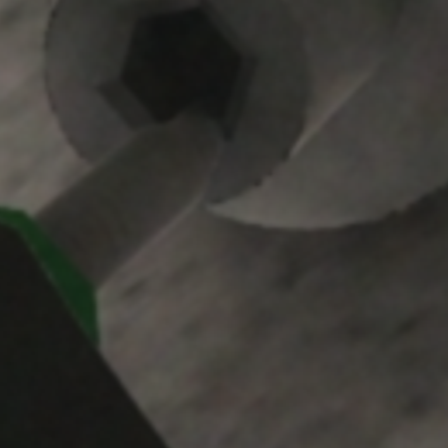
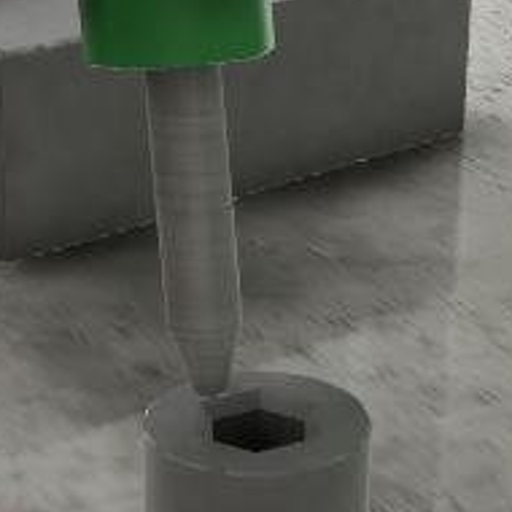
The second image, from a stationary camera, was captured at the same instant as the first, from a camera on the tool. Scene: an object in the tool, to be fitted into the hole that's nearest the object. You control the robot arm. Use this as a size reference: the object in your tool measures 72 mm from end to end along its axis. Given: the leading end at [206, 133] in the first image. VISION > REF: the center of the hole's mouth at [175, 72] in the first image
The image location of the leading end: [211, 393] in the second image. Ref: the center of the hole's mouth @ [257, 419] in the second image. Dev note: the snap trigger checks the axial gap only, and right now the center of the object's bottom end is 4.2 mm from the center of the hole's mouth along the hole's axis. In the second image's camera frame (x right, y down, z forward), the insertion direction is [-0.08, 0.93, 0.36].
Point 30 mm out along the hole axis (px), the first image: [43, 172]
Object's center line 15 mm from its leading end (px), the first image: [114, 211]
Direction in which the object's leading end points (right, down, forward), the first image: [0.48, -0.35, 0.80]
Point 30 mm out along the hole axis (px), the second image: [263, 128]
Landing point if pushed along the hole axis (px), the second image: [210, 432]
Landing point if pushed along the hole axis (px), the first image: [221, 120]

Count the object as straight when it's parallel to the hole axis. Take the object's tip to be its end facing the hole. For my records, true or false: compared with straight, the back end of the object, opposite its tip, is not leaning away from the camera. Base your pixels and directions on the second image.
False

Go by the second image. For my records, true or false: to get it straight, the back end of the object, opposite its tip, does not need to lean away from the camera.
True

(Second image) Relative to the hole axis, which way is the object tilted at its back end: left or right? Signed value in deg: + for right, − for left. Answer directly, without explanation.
-6

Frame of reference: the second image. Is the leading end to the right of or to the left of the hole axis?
Left

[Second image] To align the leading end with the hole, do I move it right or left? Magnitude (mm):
Right, 4.4 mm

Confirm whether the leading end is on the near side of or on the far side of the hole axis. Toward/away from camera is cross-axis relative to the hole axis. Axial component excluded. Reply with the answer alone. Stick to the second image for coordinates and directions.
Near side

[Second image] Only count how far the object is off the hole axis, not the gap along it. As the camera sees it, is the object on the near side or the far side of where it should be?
the near side

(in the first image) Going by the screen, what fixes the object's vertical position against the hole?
Bring it higher

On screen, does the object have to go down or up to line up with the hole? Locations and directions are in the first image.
Up
